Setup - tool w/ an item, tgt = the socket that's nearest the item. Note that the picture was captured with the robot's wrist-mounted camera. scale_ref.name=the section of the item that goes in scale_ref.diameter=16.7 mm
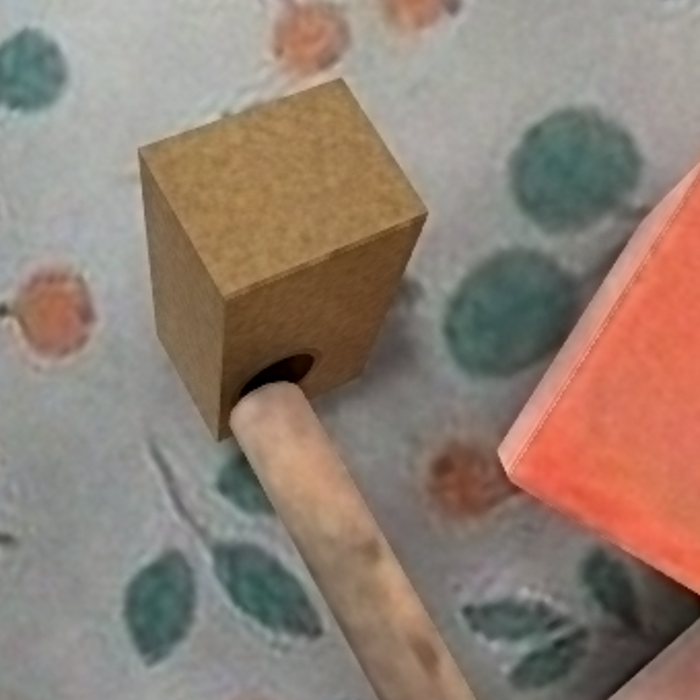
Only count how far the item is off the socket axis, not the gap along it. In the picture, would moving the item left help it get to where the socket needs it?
No
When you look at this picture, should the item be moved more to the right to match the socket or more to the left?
right
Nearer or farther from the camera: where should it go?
farther
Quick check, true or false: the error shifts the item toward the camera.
True
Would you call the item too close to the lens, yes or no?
Yes
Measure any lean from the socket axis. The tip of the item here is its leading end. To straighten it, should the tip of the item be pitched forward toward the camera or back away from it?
The tip should be pitched back away from the camera.
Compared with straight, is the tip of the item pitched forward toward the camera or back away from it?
The tip is pitched forward toward the camera.
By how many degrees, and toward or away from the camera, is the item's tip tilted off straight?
3 degrees, toward the camera.
